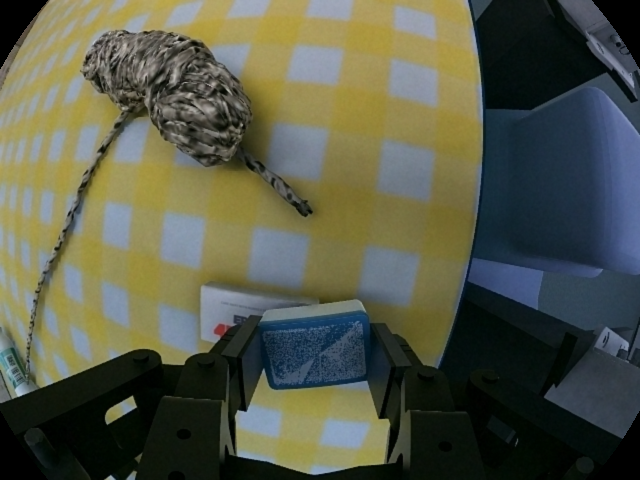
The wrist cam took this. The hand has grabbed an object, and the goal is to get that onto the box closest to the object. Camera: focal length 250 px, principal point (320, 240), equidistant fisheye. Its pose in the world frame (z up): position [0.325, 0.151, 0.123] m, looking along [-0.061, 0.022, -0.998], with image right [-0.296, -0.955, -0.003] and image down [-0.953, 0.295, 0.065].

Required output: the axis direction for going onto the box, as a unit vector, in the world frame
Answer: [0.00, 0.00, -1.00]

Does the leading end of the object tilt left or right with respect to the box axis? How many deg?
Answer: 0°

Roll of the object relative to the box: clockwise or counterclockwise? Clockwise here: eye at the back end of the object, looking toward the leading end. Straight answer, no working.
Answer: Counterclockwise

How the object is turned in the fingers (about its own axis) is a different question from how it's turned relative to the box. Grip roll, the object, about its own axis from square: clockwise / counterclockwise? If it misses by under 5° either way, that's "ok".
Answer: Counterclockwise

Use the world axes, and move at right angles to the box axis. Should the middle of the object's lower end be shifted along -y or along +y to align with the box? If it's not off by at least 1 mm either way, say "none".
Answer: +y

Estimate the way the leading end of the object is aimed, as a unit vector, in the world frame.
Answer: [0.01, 0.00, -1.00]

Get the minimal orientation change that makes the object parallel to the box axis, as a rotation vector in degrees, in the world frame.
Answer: [0, 1, 0]

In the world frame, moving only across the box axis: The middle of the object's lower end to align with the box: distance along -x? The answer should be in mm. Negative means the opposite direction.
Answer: -10
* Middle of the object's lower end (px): (316, 335)
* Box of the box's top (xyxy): [199, 284, 319, 362]
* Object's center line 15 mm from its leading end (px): (316, 351)
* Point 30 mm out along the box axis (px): (234, 355)
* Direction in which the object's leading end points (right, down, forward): [0.00, -0.07, 1.00]
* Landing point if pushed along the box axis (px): (316, 329)
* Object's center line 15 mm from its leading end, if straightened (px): (315, 351)
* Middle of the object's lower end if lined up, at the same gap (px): (251, 330)
